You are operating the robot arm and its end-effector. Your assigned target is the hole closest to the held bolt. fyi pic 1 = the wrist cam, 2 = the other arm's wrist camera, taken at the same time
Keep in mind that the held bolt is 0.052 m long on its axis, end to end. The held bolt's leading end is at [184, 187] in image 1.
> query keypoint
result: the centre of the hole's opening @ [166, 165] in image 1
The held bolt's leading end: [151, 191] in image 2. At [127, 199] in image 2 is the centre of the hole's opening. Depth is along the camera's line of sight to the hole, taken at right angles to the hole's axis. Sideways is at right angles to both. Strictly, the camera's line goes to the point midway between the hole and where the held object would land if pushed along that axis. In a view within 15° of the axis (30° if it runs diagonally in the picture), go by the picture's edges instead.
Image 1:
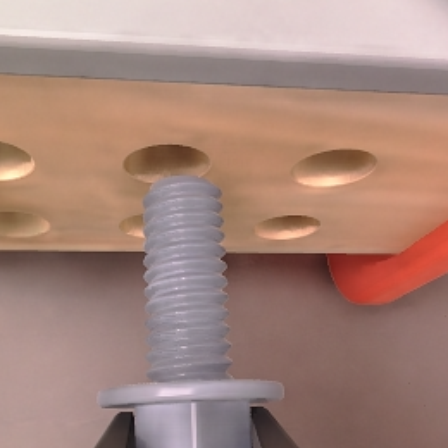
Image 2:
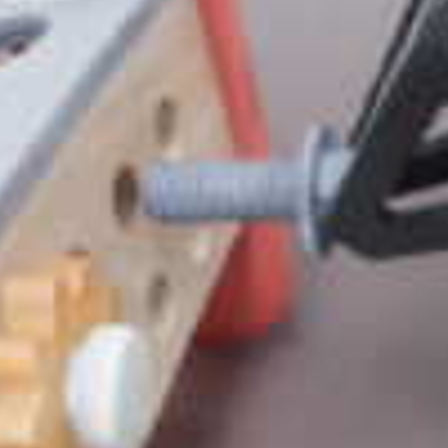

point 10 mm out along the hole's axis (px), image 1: [168, 211]
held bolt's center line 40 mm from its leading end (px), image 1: [193, 395]
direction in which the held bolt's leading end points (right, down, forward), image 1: [-0.04, -0.95, 0.31]
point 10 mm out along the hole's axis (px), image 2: [167, 196]
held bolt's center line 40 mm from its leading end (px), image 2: [321, 189]
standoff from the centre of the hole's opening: 4.8 mm
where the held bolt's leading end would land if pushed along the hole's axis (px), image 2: [131, 192]
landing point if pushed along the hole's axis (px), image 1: [183, 166]

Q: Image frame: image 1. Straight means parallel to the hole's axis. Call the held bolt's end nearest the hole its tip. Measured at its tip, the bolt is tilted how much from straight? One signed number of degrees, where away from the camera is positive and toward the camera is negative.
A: -2°

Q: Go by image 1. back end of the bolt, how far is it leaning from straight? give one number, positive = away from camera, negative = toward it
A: +2°

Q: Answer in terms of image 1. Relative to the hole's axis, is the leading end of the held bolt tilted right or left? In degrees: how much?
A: 0°

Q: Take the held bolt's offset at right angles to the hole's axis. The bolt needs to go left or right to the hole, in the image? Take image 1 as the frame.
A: Left

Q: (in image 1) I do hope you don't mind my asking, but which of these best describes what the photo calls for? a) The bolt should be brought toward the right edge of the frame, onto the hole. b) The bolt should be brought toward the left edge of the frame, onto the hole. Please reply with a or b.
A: b

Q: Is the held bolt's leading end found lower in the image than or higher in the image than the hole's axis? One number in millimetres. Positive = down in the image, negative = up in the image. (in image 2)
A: -1.6

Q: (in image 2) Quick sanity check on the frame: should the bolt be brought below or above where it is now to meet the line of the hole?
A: Below
